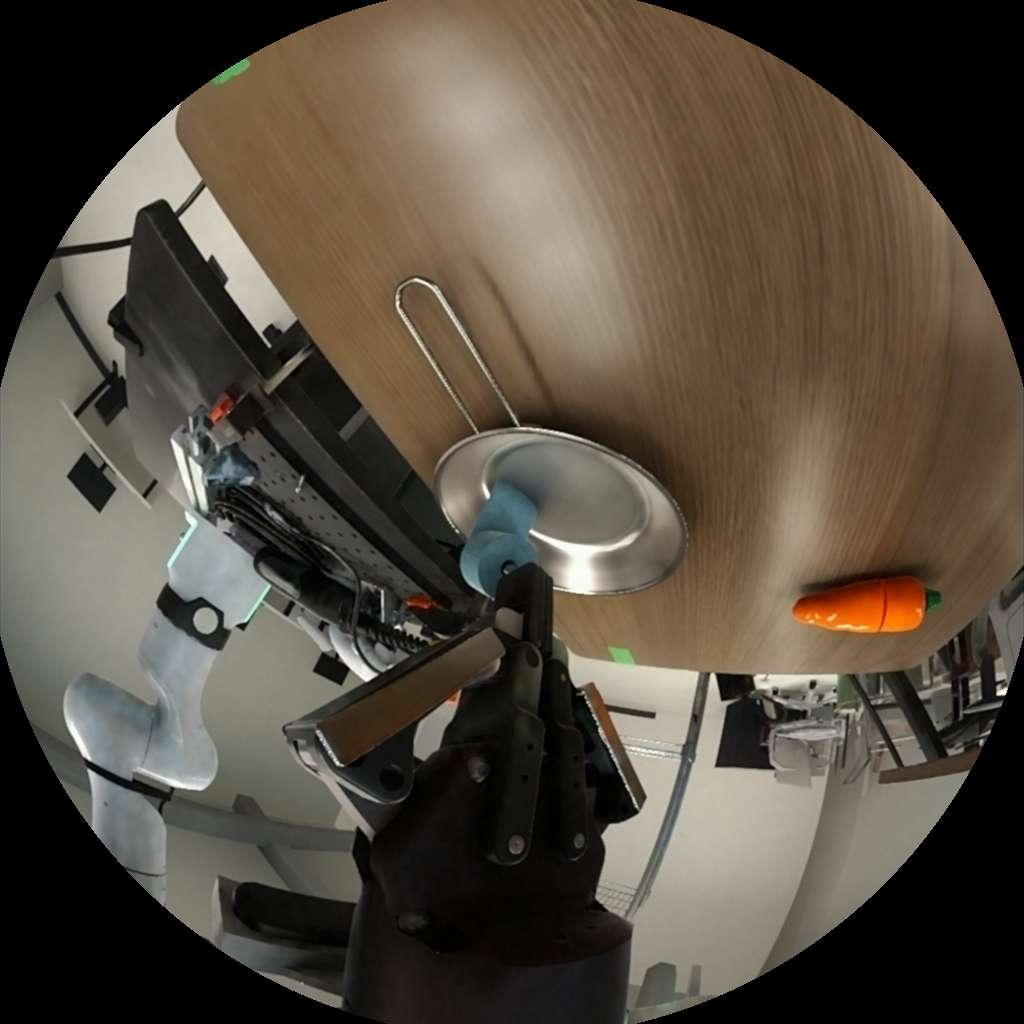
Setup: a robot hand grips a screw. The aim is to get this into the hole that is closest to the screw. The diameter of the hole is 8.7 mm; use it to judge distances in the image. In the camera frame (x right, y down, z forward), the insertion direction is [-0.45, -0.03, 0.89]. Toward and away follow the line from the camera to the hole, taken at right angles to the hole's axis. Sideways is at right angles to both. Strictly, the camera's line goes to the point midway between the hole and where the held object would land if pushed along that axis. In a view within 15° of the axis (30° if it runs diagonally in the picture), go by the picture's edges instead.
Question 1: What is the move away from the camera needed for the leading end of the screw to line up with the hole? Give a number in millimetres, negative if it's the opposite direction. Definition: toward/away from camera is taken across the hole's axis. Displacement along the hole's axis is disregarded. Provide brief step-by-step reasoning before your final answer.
Leading end at (509, 570), hole at (509, 568)
Gap along the axis ≈ 3.9 mm
Pushed straight in, it lands at (505, 568)
Its miss has a component of 3.6 px nearer to the camera
Scale that way ≈ 1.91 px/mm
Offset = 3.6 / 1.91 = 1.9 mm
Answer: 1.9

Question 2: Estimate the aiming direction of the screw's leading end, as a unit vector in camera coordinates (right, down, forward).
[-0.42, -0.12, 0.90]

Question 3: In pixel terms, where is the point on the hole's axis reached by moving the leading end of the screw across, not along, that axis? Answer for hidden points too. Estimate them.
(513, 570)
